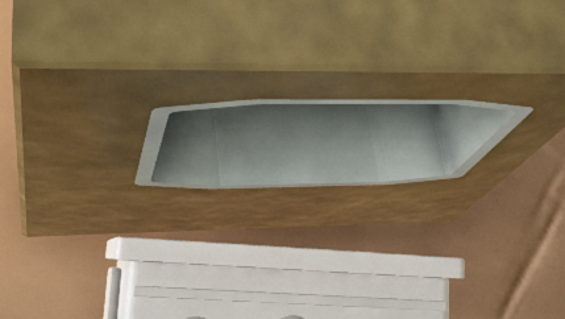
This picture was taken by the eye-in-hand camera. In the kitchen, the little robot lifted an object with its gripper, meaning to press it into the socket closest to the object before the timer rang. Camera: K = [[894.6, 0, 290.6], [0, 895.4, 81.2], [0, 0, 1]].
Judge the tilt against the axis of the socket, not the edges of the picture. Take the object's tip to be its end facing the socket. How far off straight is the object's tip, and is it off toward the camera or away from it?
15°, toward the camera
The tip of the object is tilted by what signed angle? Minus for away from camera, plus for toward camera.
+15°
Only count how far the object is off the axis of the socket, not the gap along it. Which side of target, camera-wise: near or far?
Far.
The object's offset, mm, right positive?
-8.1 mm
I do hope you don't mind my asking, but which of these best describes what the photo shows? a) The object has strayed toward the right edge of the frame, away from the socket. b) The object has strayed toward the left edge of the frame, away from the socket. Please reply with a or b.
b
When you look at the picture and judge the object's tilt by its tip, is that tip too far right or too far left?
The tip is too far right.
